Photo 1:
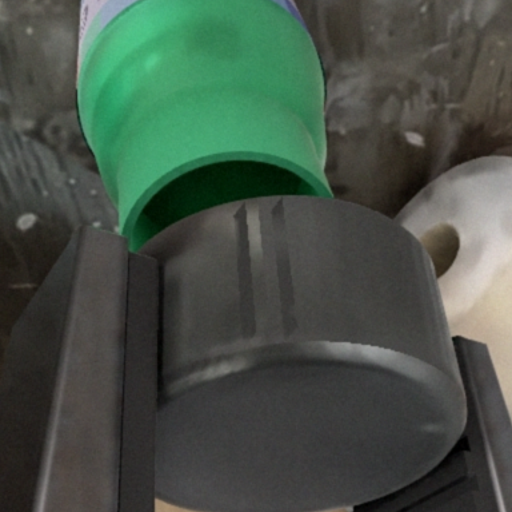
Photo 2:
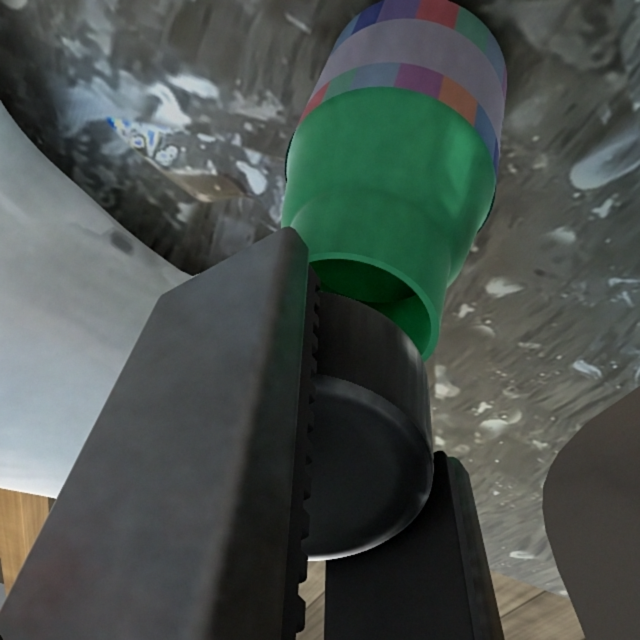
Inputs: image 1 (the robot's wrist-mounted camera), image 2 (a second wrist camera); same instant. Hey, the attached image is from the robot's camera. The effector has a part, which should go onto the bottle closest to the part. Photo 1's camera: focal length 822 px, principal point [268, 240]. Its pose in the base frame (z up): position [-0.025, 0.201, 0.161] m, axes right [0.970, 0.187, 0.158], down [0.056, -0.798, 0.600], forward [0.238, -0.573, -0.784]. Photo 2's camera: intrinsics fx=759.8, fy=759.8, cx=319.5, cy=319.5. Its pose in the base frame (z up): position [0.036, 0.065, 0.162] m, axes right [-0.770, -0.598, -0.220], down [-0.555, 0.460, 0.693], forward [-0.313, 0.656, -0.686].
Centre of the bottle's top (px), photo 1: [233, 247]
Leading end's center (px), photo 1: [275, 305]
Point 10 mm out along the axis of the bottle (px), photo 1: [243, 300]
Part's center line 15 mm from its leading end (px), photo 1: [287, 428]
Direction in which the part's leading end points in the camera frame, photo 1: [-0.08, -0.76, 0.65]
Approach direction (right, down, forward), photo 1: [-0.16, -0.60, 0.78]
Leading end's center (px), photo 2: [304, 389]
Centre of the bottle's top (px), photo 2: [349, 322]
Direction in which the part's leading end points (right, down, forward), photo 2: [0.05, -0.59, 0.80]
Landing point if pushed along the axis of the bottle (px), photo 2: [325, 322]
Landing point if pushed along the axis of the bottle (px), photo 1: [256, 229]
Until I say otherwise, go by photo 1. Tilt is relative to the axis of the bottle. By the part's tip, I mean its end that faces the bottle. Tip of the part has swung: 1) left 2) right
2
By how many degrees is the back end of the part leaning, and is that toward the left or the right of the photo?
6°, toward the left.
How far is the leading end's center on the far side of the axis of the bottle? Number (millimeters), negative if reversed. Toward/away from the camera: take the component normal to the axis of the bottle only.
-2
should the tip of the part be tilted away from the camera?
yes
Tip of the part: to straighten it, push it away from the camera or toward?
Away
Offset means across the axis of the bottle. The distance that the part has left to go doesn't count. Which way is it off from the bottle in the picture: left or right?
Right
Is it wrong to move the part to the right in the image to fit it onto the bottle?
Yes
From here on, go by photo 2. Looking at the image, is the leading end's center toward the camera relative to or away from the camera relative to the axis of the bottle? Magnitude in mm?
Away, 1 mm
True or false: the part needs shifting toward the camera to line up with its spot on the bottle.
True
